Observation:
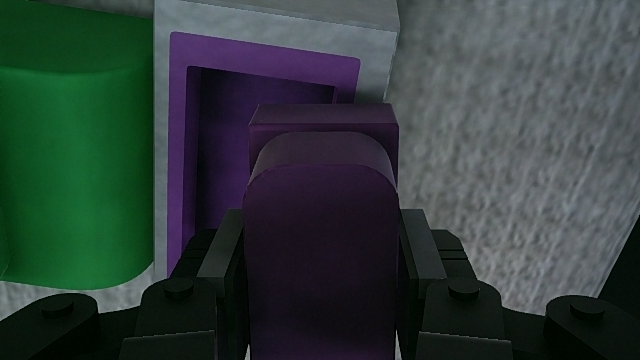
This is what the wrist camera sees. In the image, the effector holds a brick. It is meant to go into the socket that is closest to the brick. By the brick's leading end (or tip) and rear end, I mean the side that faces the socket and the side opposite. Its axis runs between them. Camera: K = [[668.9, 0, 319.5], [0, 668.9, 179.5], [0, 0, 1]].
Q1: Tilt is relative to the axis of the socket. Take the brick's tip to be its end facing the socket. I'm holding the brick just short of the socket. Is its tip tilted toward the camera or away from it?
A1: Away from the camera.

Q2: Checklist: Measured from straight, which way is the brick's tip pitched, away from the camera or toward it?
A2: The tip is pitched 14° away from the camera.

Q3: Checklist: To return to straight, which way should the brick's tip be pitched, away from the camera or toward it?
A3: The tip should be pitched 14° toward the camera.

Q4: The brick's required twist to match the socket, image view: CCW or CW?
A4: CW

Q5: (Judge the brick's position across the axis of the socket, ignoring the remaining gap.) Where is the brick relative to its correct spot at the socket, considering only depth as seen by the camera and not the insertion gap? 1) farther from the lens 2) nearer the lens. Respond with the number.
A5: 1

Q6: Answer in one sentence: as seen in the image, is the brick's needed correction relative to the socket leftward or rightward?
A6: Its needed correction is leftward.
